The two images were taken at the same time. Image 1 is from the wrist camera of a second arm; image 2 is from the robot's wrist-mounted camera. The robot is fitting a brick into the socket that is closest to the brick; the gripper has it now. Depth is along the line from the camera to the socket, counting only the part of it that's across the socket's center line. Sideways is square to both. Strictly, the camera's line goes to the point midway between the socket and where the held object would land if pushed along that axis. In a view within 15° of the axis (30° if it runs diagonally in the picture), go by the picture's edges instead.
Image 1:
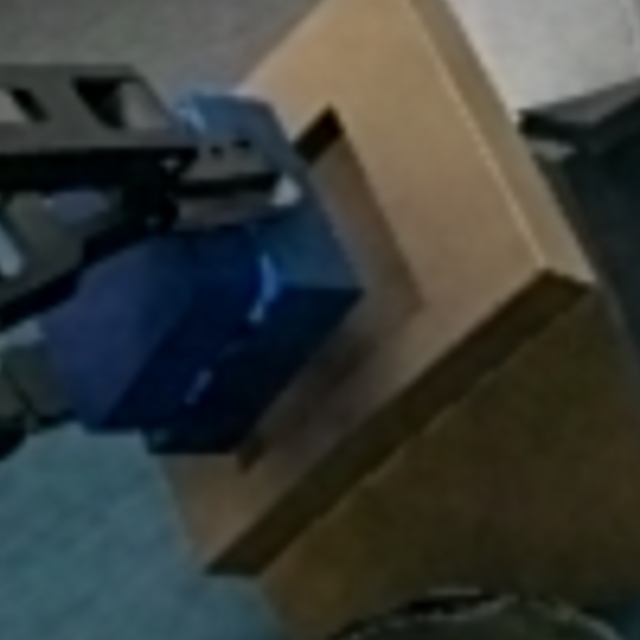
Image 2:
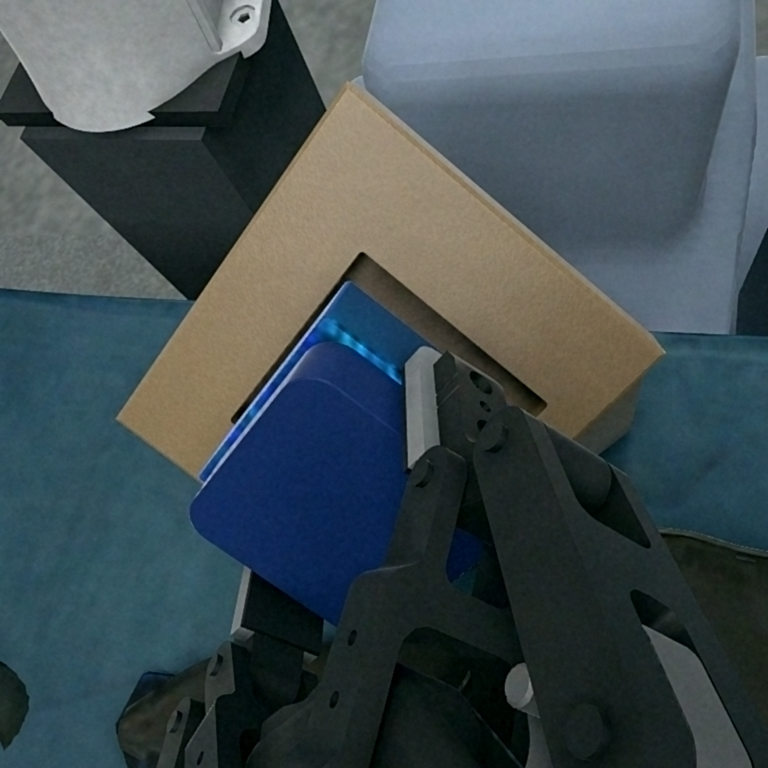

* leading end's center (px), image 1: (250, 277)
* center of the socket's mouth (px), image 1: (286, 286)
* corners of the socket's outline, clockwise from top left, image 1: (331, 101), (427, 306), (243, 475), (165, 273)
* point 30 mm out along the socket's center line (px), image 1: (189, 264)
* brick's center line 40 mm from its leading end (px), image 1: (104, 271)
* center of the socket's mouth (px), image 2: (382, 412)
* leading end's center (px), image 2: (375, 428)
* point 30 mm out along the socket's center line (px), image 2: (364, 458)
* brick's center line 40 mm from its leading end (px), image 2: (340, 521)
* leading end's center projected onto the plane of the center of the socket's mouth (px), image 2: (382, 412)
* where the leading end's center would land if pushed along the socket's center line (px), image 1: (286, 286)
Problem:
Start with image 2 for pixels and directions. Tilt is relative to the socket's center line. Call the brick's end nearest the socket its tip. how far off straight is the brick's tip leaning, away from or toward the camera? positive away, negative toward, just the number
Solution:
-9°
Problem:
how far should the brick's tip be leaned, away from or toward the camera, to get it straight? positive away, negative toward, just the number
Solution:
+9°
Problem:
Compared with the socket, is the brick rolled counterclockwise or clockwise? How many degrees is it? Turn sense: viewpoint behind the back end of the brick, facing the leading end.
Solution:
0 degrees
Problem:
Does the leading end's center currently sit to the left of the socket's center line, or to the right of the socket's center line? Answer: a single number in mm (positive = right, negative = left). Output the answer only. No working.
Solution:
-0.1
